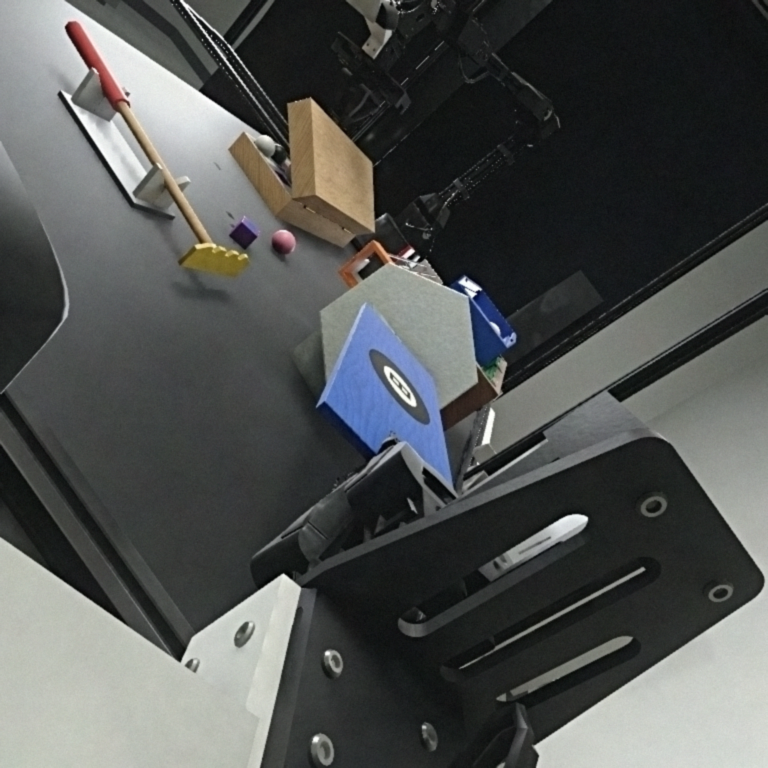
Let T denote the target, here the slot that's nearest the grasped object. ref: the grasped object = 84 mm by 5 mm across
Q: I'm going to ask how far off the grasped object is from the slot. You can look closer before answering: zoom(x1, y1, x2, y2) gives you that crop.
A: zoom(190, 140, 530, 480)
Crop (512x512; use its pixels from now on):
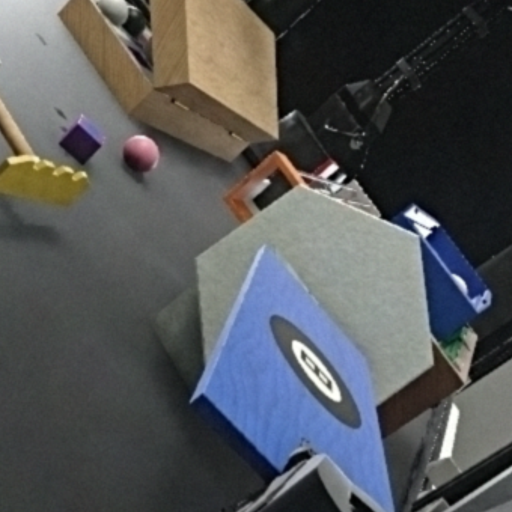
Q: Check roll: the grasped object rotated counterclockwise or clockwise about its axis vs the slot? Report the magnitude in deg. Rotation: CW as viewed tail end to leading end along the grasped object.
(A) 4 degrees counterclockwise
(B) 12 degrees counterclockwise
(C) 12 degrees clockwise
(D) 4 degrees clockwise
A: A
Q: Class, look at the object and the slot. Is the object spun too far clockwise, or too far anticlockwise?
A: anticlockwise
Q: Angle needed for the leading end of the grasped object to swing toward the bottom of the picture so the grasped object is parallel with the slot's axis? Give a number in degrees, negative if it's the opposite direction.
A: 24
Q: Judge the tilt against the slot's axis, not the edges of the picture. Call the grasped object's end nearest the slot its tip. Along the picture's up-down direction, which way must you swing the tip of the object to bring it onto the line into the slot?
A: Downward
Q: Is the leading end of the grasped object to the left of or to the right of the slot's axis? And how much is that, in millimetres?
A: 0 mm
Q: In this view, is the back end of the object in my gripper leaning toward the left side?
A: Yes
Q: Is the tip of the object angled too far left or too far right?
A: Too far right
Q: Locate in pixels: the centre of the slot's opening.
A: (313, 311)
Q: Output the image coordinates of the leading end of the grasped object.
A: (314, 307)
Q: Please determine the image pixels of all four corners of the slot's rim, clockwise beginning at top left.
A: (260, 252), (273, 243), (367, 370), (353, 380)
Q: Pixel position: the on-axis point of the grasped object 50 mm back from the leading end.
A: (313, 336)
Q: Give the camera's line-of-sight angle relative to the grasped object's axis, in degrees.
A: 16 degrees
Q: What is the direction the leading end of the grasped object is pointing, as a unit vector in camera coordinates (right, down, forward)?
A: [0.04, -0.36, 0.93]
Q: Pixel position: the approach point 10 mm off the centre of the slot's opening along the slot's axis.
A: (313, 308)
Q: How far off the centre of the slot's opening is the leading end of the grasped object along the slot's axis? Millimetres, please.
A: Hard to tell from nearly end-on: roughly 7 to 46 mm. A side view would help.
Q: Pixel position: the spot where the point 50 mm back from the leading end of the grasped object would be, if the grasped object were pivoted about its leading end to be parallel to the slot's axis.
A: (316, 290)
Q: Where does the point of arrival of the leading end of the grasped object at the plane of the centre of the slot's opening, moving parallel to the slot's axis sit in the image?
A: (313, 311)
